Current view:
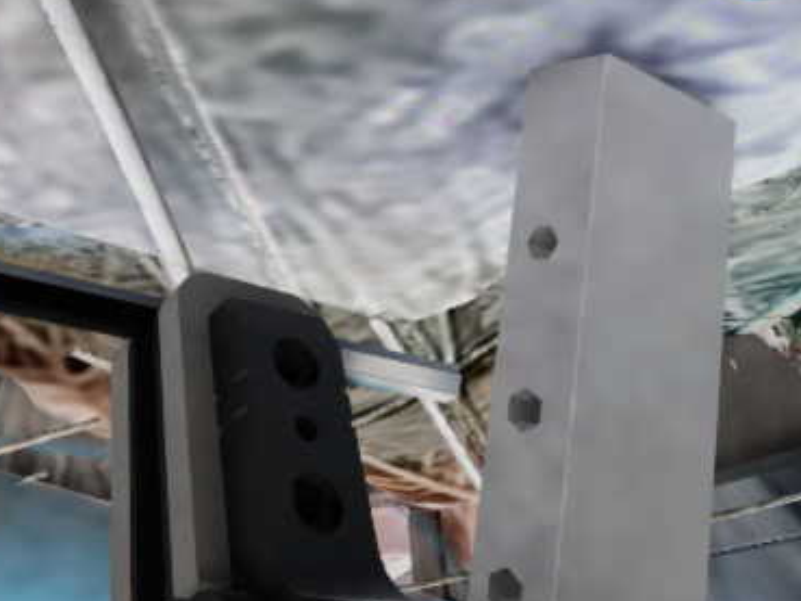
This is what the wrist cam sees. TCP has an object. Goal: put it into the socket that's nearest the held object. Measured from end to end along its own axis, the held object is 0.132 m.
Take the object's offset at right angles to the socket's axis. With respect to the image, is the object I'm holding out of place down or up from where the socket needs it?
up
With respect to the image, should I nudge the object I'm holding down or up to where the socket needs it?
down
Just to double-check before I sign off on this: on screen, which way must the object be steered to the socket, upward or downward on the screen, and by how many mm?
Downward, 2 mm
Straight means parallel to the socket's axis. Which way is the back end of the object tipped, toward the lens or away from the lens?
Away from the lens
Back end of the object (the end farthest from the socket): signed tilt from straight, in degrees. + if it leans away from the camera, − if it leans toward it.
4°
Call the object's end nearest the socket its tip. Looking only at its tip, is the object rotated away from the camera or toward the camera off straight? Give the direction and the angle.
Toward the camera, 4°
